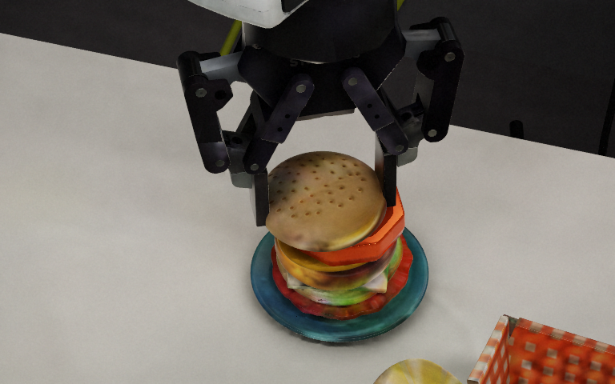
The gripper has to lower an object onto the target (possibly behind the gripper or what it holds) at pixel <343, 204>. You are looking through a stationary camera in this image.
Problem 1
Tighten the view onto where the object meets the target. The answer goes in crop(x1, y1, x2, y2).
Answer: crop(190, 60, 490, 360)
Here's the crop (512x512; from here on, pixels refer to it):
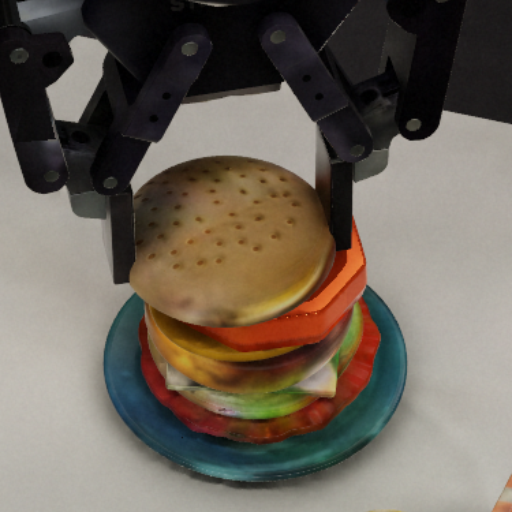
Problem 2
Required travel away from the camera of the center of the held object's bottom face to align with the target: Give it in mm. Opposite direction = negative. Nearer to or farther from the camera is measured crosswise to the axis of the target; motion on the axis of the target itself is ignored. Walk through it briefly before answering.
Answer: Lower end at (225, 253), target at (262, 246)
Gap along the axis ≈ 3.0 mm
Pushed straight on, it lands at (225, 260)
Its miss has a component of 14.9 px toward the camera
Scale that way ≈ 2.32 px/mm
Offset = 14.9 / 2.32 = 6.4 mm
=> 6.4
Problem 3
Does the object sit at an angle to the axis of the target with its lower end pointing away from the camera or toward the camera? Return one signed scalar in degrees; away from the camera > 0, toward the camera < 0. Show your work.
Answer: If it were straight, the object would be seen about 43° from end-on
It's seen about 47° from end-on
Its tail end leans 47 - 43 = 4° away from the camera, so its lower end points toward the camera
=> -4
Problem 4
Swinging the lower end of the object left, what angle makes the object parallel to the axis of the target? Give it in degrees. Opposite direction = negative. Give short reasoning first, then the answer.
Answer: Lower end at (225, 253)
20 mm back along its center line: (225, 205)
If it were straight, that would be at (226, 209)
The difference has a component of 1.3 px left
At about 3.26 px/mm, that's 1.3 / 3.26 = 0.4 mm
Its tail end leans asin(0.4 / 20) = 1° that way, so its lower end points right
=> 1
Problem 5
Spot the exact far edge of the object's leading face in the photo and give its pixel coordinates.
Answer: (228, 181)
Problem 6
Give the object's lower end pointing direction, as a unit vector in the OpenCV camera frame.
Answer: [0.02, 0.74, 0.67]
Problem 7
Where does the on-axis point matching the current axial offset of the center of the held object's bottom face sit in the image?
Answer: (263, 239)
